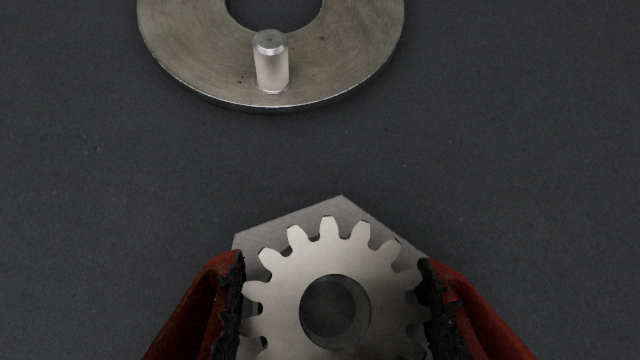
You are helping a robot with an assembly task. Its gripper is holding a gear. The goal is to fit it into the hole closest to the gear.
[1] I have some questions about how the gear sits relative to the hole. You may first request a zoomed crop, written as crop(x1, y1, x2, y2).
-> crop(130, 60, 430, 360)
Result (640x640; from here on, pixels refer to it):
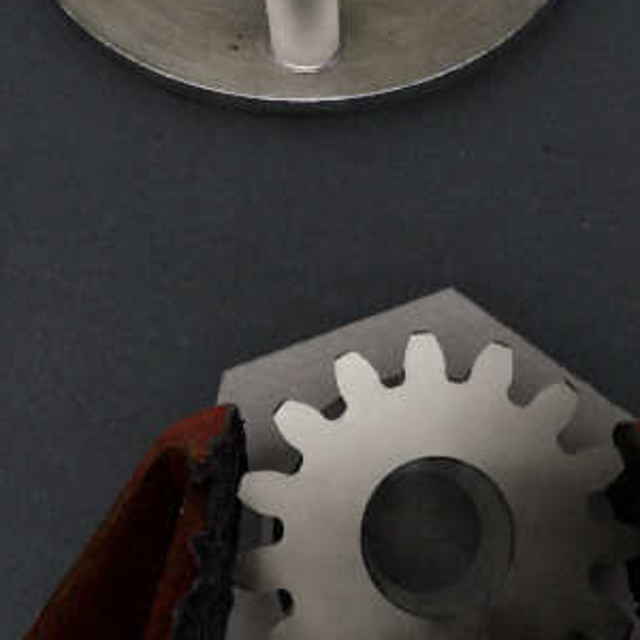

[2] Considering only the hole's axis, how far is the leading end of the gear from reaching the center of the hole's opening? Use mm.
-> Can't tell exactly from nearly end-on: probably 0 to 9 mm. A look from the side would help.

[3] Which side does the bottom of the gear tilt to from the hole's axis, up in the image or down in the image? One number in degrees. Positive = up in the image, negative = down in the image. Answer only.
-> 8

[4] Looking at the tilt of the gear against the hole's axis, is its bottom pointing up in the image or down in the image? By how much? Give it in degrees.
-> 8 degrees up

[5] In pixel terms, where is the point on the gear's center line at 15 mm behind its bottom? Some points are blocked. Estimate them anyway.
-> [431, 533]

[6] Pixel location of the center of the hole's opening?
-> [423, 530]

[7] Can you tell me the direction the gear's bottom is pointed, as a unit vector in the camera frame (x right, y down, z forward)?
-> [-0.04, 0.29, 0.96]

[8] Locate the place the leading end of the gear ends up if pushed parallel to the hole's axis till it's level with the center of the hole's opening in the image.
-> [420, 533]

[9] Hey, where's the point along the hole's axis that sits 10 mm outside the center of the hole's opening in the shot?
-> [429, 520]
